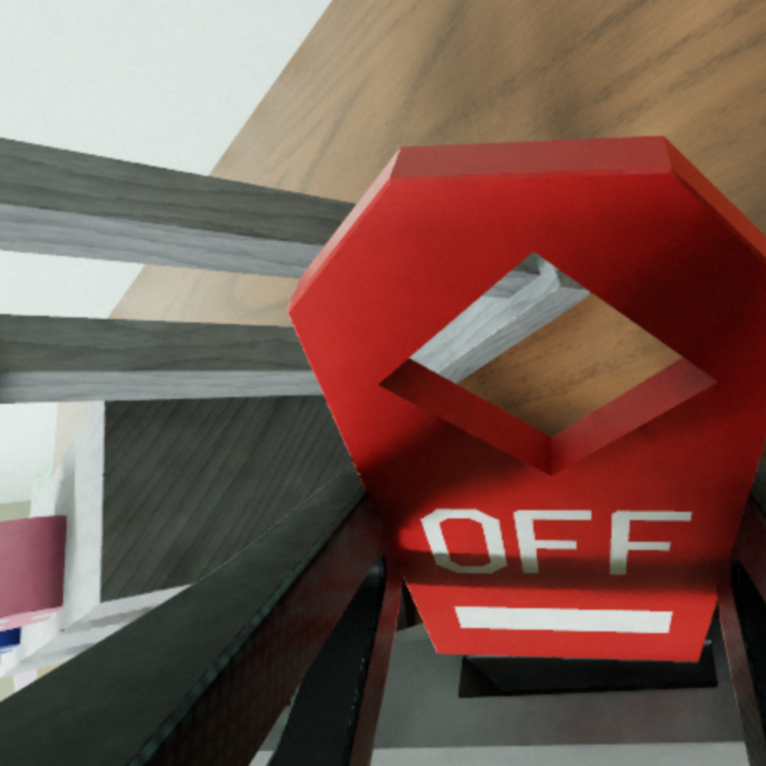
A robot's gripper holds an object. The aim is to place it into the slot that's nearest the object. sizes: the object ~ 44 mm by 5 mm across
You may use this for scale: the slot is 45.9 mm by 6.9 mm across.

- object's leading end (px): (565, 641)
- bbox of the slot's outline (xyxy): [457, 640, 718, 698]
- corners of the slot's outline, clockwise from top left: (462, 655), (711, 640), (718, 687), (457, 698)
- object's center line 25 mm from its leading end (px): (560, 576)
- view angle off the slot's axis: 24 deg
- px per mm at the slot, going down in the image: 6.5
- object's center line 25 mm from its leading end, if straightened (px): (513, 577)
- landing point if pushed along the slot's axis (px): (577, 656)
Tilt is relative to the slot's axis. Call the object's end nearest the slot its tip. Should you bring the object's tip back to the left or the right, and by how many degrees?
The right, 16°
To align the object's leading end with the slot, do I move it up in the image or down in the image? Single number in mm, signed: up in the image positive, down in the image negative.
-2.3
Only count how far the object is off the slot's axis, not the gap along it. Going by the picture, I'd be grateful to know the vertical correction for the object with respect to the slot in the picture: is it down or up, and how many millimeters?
Down, 2.3 mm
